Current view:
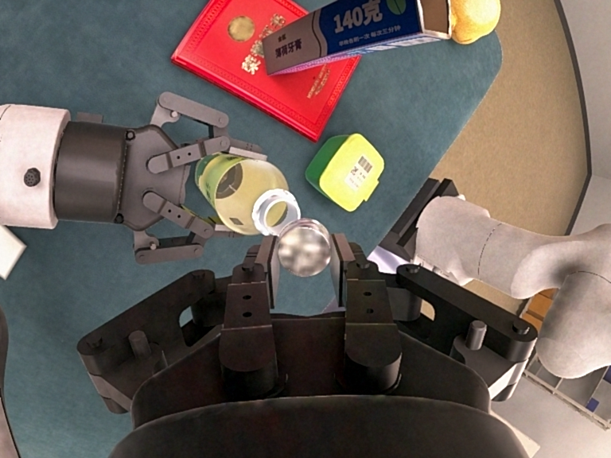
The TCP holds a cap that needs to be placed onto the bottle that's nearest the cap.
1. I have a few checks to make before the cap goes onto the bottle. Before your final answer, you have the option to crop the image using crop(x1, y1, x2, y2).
crop(230, 180, 340, 290)
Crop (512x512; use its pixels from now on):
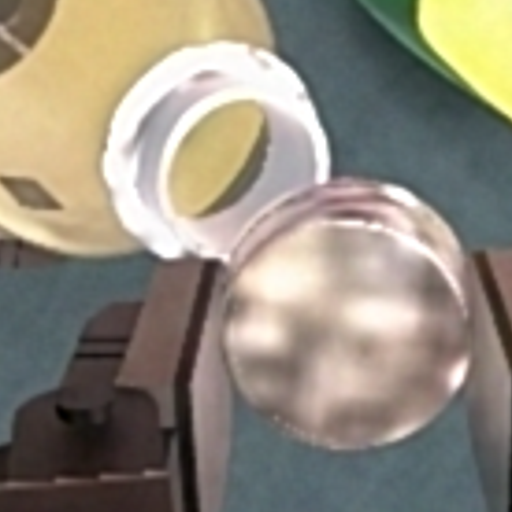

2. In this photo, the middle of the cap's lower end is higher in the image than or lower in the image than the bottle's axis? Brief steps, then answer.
Leading end at (346,297), bottle at (245,176)
Gap along the axis ≈ 35.1 mm
Pushed straight on, it lands at (227,209)
Its miss has a component of 29.8 px toward the bottom of the picture
Scale that way ≈ 7.1 px/mm
Offset = 29.8 / 7.1 = 4.2 mm
Final answer: lower

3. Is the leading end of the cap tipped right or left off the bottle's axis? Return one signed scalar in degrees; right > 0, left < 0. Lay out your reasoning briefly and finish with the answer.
Leading end at (346,297)
10 mm back along its center line: (347,329)
If it were straight, that would be at (389,328)
The difference has a component of 37.7 px left
At about 8.48 px/mm, that's 37.7 / 8.48 = 4.4 mm
Its tail end leans asin(4.4 / 10) = 26° that way, so its leading end points right
Final answer: 26
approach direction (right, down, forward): [-0.46, -0.30, 0.84]
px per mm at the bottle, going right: 7.0
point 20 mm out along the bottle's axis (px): (310,220)
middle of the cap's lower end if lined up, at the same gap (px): (368,258)
